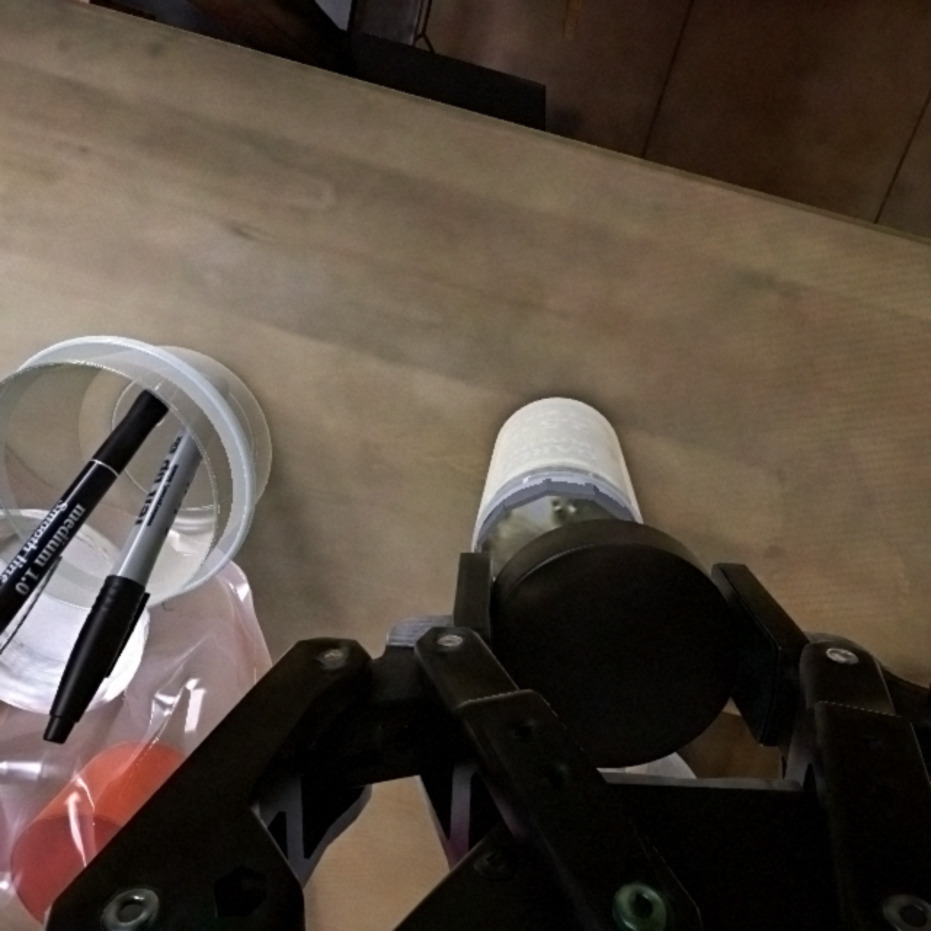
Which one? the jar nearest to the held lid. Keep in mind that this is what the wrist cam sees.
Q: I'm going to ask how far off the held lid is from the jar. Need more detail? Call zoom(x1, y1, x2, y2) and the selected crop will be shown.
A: zoom(400, 340, 820, 760)
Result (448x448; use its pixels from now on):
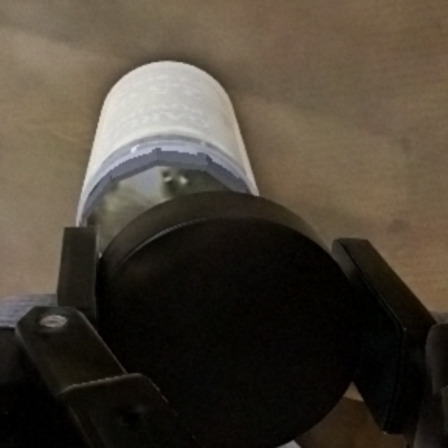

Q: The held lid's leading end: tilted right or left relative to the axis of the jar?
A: Left

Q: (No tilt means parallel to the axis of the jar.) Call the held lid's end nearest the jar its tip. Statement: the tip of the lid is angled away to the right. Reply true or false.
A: false

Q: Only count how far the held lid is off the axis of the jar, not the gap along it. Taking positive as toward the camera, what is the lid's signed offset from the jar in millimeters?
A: +1 mm

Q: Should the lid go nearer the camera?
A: No

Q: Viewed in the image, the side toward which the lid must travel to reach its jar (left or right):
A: Left

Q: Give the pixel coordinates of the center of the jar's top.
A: (171, 249)

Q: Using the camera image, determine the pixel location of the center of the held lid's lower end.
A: (214, 308)

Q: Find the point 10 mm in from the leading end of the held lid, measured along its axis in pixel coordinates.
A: (223, 334)

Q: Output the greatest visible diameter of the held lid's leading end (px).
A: 256 px

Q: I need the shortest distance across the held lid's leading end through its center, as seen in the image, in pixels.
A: 226 px

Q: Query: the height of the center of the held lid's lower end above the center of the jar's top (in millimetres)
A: 32 mm

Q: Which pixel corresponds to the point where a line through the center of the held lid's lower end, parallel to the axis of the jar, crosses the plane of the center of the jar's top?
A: (203, 241)

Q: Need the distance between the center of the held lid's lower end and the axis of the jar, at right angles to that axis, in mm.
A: 8 mm
